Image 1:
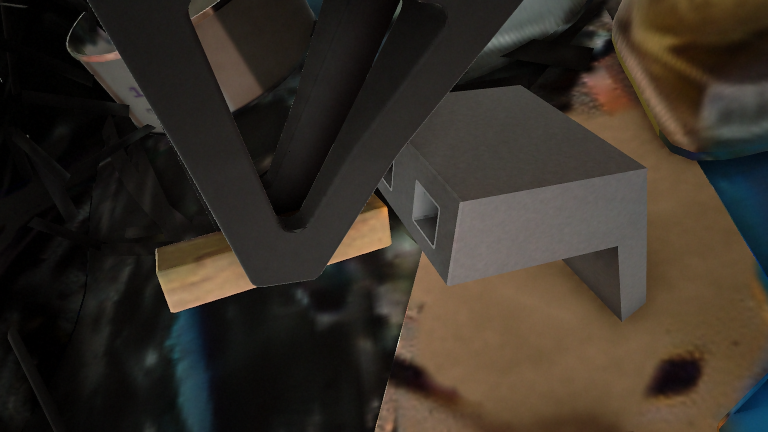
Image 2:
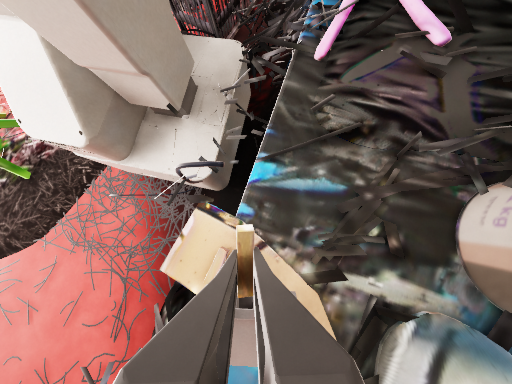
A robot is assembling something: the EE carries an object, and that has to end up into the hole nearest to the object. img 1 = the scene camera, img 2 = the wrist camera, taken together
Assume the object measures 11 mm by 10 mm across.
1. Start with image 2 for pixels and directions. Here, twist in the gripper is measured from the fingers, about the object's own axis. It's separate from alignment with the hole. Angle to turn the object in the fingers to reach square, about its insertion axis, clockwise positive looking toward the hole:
+6°
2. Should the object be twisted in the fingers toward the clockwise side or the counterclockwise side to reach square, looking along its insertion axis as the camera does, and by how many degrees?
the clockwise side, 6 degrees
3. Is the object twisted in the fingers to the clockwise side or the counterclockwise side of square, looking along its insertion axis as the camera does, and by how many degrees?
the counterclockwise side, 6 degrees
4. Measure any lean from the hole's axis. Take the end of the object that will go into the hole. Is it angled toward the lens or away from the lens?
Toward the lens
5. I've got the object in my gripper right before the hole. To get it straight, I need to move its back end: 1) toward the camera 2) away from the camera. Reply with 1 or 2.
1
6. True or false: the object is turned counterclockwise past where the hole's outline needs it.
True
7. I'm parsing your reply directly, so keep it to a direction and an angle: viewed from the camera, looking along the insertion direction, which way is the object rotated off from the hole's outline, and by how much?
counterclockwise 10°
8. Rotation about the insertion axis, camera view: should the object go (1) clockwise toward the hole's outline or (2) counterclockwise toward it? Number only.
1
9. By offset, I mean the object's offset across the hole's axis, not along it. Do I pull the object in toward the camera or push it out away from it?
Push it out away from the camera, 1.6 mm.
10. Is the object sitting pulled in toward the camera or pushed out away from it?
Pulled in toward the camera, 1.6 mm.
